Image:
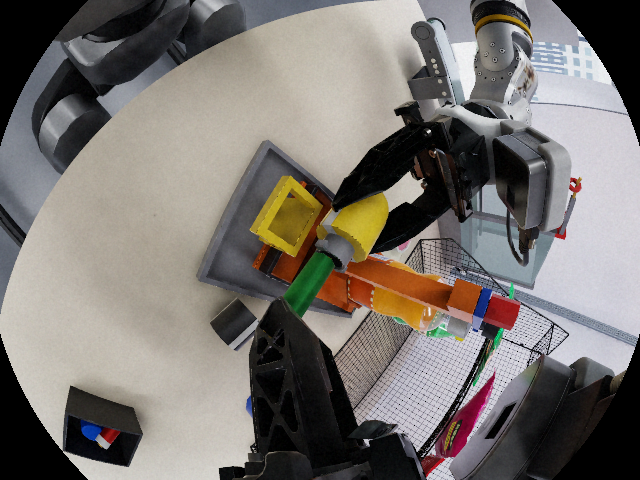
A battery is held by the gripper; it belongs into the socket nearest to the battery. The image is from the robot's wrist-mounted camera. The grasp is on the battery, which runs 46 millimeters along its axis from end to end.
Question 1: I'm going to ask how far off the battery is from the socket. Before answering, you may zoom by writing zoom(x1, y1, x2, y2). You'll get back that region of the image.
zoom(260, 220, 360, 320)
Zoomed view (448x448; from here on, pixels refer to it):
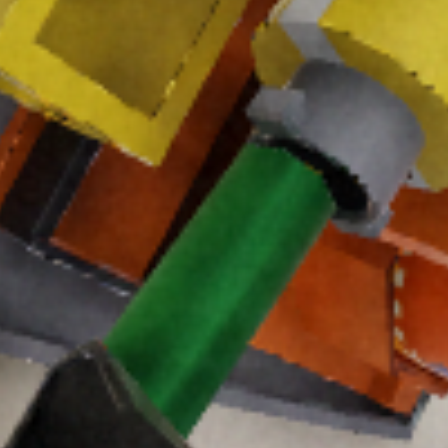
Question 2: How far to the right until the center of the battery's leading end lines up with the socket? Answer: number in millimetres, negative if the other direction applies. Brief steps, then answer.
Leading end at (287, 180), socket at (312, 180)
Gap along the axis ≈ 1.9 mm
Pushed straight in, it lands at (295, 169)
Its miss has a component of 20.0 px to the left
Scale that way ≈ 7.76 px/mm
Offset = 20.0 / 7.76 = 2.6 mm
Answer: +2.6
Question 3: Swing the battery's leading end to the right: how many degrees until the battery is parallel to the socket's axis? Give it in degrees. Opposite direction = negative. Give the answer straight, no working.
0
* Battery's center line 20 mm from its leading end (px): (204, 301)
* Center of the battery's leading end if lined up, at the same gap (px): (304, 191)
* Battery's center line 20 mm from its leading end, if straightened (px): (200, 306)
